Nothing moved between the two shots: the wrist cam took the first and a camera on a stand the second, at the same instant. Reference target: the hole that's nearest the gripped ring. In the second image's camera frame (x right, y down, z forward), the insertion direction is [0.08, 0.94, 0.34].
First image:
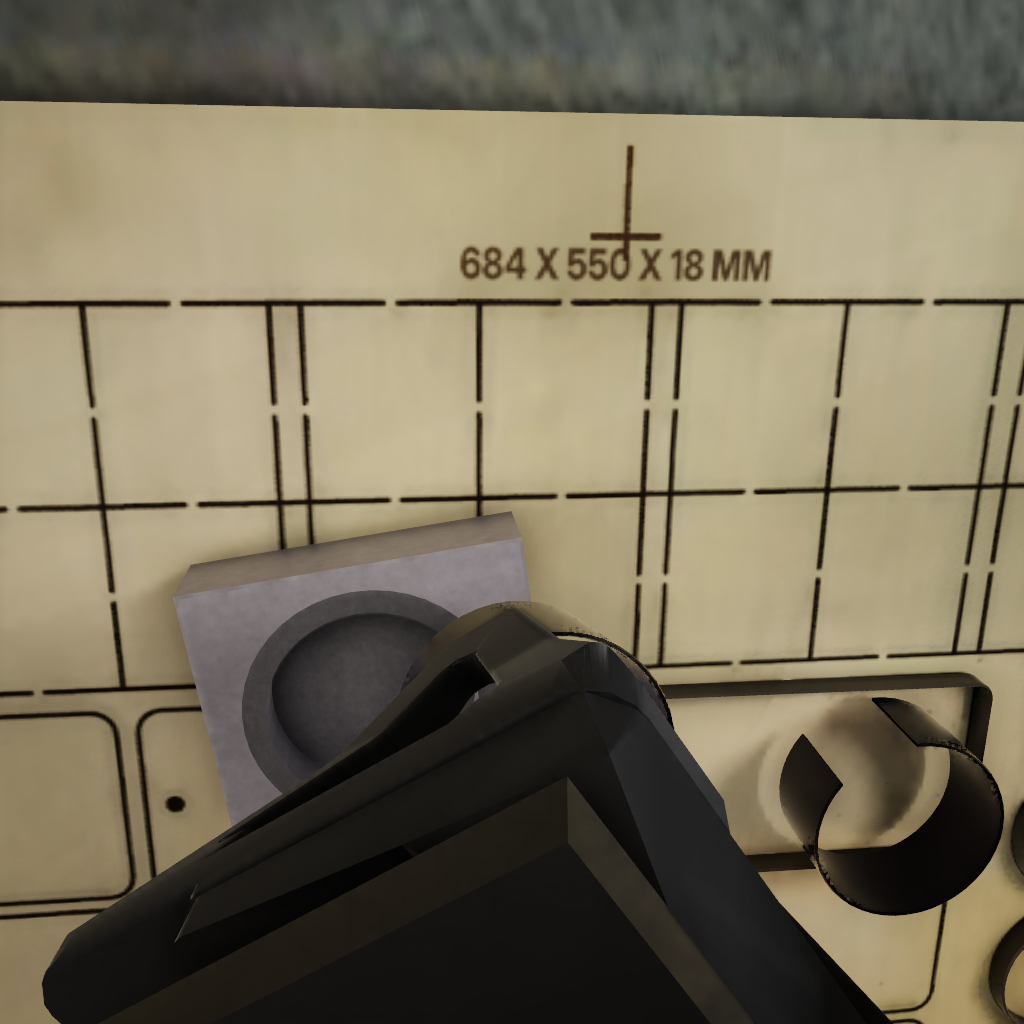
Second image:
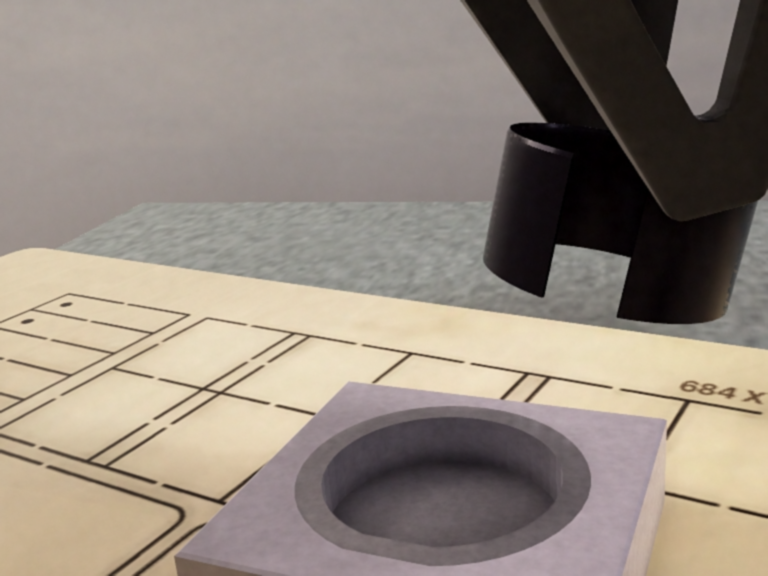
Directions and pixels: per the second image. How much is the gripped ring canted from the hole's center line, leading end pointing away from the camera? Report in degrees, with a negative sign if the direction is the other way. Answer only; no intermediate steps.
-3
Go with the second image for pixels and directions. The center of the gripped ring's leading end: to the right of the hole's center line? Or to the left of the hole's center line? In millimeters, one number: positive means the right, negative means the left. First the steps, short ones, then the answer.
Leading end at [602, 278], hole at [440, 474]
Gap along the axis ≈ 37.6 mm
Pushed straight in, it lands at [601, 461]
Its miss has a component of 161.3 px to the right
Scale that way ≈ 5.21 px/mm
Offset = 161.3 / 5.21 = 31.0 mm
Answer: 31.0
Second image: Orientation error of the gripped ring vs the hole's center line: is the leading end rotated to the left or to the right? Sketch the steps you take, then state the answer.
Leading end at [602, 278]
20 mm back along its center line: [628, 169]
If it were straight, that would be at [602, 169]
The difference has a component of 26.1 px to the right
At about 5.93 px/mm, that's 26.1 / 5.93 = 4.4 mm
Its tail end leans asin(4.4 / 20) = 13° that way, so its leading end points to the left
Answer: left
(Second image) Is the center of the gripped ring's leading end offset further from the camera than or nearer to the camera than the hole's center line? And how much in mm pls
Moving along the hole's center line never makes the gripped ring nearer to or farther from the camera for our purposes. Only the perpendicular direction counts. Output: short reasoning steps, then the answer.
The second image: leading end at [602, 278], hole at [440, 474]
The first image: leading end at [512, 716], hole at [374, 711]
Let g be the gap along the axis, d the offset away from the second image's camera, and s the offset to the right in the second image
s ≈ 30.9 mm
In the second image it looks 32.9 mm out along the axis: 0.85 g + 0.52 d - 0.05 s = 32.9
In the first image it looks 0.8 mm out along the axis: 0.46 g - 0.78 d - 0.42 s = 0.8
Solving: g = 37.7 mm, d = 4.6 mm
Answer: further, 4.6 mm
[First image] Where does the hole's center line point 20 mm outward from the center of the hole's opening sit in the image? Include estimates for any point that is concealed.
[372, 757]
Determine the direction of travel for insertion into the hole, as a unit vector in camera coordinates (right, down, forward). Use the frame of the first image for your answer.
[-0.11, -0.28, 0.95]
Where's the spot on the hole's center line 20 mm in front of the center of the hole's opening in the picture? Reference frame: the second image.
[434, 381]
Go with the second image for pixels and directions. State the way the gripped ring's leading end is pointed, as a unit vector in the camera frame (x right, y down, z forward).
[-0.15, 0.94, 0.31]
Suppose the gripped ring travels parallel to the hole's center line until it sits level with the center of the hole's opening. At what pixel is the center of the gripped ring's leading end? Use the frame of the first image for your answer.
[492, 635]
